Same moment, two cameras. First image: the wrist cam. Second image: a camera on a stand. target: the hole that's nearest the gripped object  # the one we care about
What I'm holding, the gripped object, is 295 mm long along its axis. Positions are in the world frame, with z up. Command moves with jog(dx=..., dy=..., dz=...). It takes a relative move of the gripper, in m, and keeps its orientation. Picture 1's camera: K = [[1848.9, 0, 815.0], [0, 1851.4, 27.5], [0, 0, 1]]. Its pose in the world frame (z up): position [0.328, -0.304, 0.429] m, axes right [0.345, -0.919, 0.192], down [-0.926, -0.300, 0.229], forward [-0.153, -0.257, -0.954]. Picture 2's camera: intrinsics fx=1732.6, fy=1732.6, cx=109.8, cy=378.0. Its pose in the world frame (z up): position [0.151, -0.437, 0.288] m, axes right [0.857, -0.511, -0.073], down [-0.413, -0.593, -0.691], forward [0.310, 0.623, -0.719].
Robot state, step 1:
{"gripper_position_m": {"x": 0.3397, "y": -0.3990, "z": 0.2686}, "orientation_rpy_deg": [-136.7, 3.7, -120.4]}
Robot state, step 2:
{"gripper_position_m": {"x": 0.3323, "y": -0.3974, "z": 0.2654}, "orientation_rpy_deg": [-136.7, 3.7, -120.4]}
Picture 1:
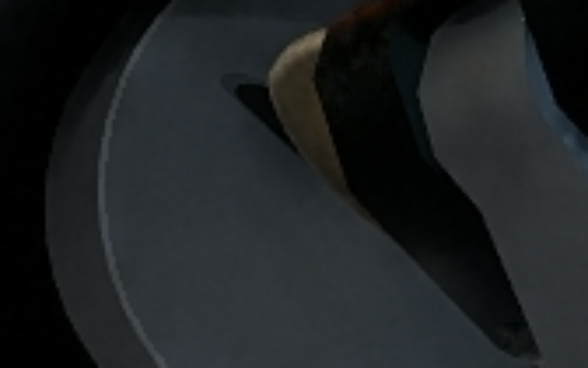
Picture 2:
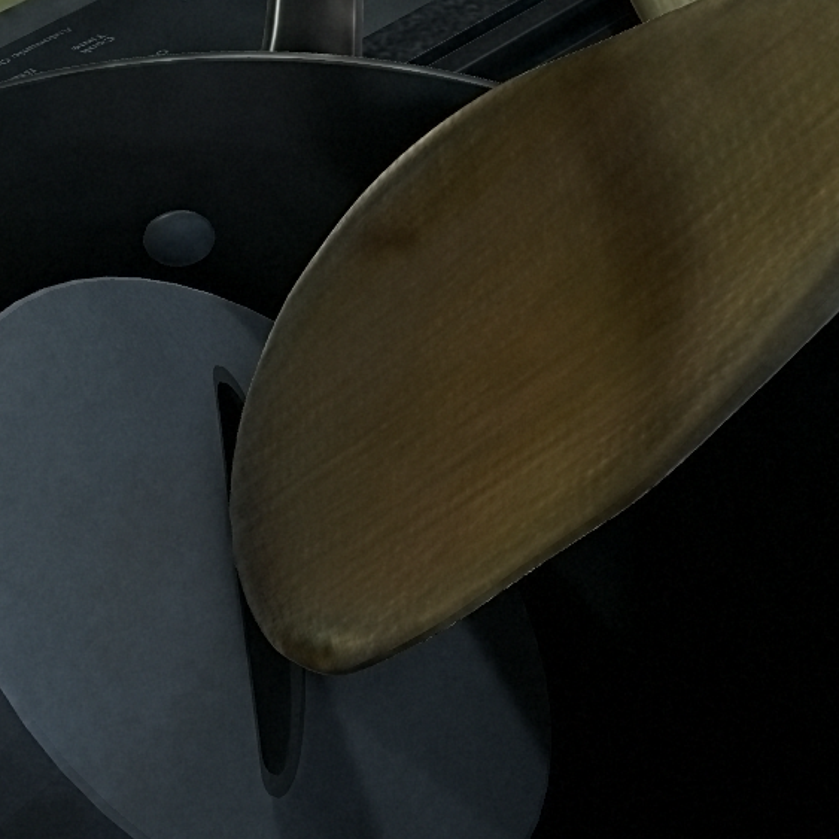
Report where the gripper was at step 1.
{"x": 0.3397, "y": -0.3990, "z": 0.2686}

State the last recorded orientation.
[-136.7, 3.7, -120.4]
